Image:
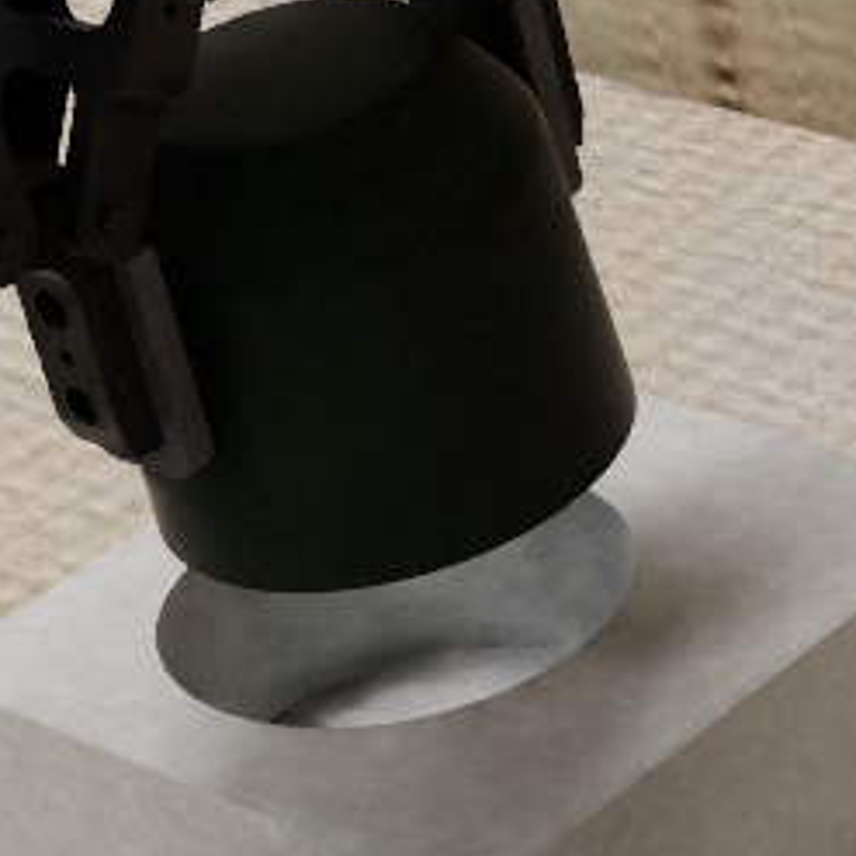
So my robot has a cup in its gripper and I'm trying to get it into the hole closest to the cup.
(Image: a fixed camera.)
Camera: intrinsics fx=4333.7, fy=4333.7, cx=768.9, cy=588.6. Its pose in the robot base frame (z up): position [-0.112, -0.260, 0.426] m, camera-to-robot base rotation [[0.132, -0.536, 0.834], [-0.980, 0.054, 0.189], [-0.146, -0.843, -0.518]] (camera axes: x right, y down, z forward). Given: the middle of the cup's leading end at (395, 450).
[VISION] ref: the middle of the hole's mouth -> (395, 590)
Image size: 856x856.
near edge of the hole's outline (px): (423, 716)
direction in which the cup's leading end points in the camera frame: [0.21, 0.82, 0.54]
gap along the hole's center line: 30.0 mm
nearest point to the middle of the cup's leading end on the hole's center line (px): (358, 427)
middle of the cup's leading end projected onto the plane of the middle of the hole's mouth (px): (431, 614)

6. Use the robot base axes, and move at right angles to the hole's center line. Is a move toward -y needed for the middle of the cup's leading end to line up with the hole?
no

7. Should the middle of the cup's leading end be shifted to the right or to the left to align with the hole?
left

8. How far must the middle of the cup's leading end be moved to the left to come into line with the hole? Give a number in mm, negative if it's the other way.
4.7

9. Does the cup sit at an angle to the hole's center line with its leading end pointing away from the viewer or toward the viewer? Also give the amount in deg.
away, 0.9 degrees

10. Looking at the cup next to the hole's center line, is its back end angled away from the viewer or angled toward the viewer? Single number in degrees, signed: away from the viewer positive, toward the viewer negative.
-0.9

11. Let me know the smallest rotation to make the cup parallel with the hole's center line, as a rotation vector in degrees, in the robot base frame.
[4, 2, 0]

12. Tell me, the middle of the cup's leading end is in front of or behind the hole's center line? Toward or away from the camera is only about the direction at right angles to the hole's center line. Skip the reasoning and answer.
in front

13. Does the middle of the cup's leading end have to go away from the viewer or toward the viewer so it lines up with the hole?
away

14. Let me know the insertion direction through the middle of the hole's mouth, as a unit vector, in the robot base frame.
[0.00, 0.00, -1.00]

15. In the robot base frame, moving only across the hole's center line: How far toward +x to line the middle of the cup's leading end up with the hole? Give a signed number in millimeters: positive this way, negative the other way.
7.9

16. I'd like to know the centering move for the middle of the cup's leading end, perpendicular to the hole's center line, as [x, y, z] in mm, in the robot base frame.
[7.9, 7.5, 0.0]
